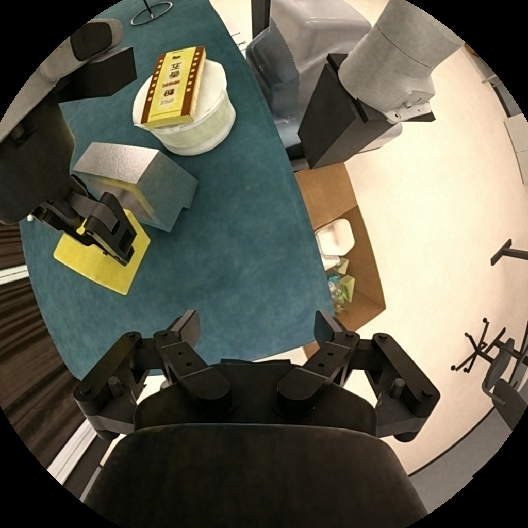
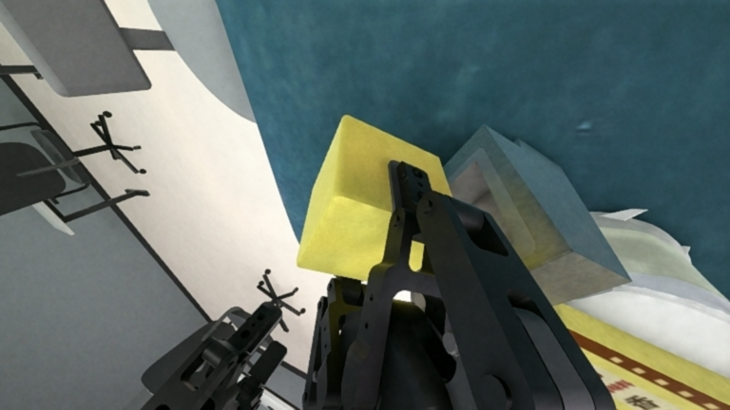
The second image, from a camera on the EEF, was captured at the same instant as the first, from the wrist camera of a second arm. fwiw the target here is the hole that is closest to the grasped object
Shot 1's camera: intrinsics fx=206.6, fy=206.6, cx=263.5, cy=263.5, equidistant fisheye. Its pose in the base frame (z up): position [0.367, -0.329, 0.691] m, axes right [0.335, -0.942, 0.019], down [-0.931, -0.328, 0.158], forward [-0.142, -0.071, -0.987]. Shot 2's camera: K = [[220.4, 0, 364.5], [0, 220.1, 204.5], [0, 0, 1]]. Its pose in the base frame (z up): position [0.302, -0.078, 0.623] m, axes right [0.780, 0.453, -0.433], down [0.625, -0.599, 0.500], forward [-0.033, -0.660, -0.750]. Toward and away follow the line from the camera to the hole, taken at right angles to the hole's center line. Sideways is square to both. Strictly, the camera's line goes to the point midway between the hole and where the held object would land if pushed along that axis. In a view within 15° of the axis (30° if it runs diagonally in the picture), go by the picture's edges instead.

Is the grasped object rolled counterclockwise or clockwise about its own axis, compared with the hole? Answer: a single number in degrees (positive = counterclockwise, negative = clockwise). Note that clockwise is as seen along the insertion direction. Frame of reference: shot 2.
-0.5
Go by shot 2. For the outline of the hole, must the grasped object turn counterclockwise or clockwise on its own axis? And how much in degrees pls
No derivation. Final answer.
0.5 degrees counterclockwise
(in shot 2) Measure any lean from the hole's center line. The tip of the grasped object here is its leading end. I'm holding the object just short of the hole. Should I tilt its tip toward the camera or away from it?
Toward the camera.
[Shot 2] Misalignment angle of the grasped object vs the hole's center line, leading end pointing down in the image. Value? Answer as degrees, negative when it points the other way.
-3.1
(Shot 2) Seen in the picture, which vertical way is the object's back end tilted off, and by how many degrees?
Down, 3.1°
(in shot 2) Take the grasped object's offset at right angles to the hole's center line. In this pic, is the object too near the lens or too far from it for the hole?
Too far
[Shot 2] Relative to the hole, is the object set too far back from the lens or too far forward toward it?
Too far back from the lens, 8.3 mm.
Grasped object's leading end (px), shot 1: (119, 218)
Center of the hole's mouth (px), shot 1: (120, 200)
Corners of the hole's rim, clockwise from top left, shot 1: (86, 178), (130, 190), (154, 221), (114, 207)
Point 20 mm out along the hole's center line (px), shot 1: (112, 215)
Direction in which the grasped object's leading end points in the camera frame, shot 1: [0.29, -0.89, 0.35]
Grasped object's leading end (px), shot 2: (416, 222)
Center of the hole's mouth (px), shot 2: (449, 227)
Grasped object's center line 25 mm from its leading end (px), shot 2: (387, 211)
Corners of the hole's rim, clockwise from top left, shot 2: (413, 218), (475, 160), (517, 243), (421, 295)
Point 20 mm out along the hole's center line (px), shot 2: (426, 216)
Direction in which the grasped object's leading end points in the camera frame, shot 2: [0.89, 0.31, 0.34]
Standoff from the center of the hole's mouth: 20.1 mm
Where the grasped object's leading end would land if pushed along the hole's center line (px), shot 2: (439, 231)
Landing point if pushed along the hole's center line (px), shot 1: (127, 203)
